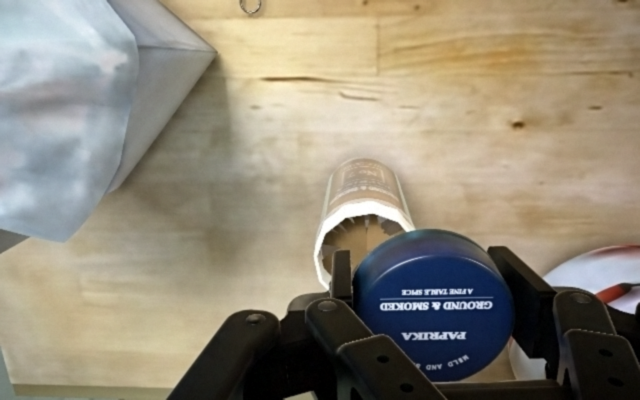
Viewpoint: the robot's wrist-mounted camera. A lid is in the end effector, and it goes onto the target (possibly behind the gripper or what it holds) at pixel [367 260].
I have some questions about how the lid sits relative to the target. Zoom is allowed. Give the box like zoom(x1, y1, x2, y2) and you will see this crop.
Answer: zoom(230, 20, 610, 400)
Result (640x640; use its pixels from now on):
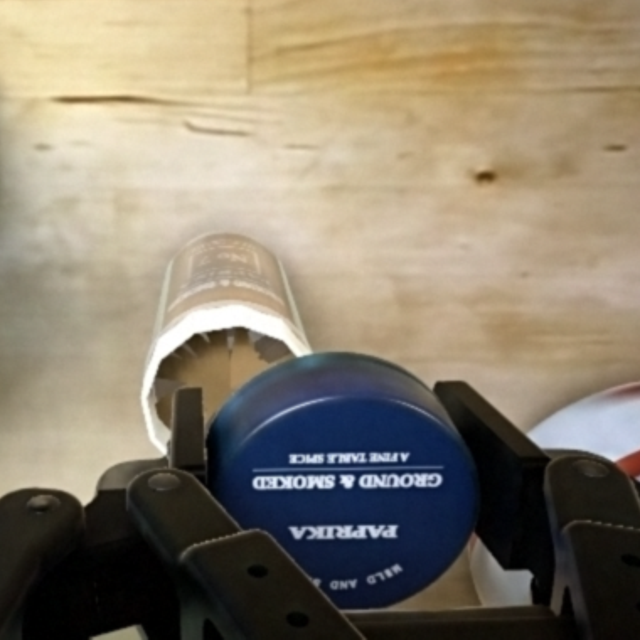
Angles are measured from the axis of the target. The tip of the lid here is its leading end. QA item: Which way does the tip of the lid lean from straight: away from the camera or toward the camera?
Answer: The tip leans 4.7° toward the camera.
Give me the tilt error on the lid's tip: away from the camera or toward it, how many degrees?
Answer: Toward the camera, 4.7°
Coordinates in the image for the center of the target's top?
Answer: [231, 405]
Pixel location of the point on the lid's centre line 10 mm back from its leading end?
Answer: [337, 494]
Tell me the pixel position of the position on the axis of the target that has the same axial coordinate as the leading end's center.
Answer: [237, 478]
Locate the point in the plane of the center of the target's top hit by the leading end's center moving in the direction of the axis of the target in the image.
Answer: [305, 394]
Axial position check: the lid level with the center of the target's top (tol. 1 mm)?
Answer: No
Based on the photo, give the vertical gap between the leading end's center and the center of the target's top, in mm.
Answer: 35
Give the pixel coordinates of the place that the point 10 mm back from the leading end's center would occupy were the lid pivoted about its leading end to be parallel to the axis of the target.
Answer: [335, 491]
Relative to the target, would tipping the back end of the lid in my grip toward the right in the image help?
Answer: No
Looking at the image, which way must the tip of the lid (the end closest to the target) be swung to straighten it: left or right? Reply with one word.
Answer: right
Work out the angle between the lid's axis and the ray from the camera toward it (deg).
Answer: 35.5
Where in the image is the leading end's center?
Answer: [327, 465]
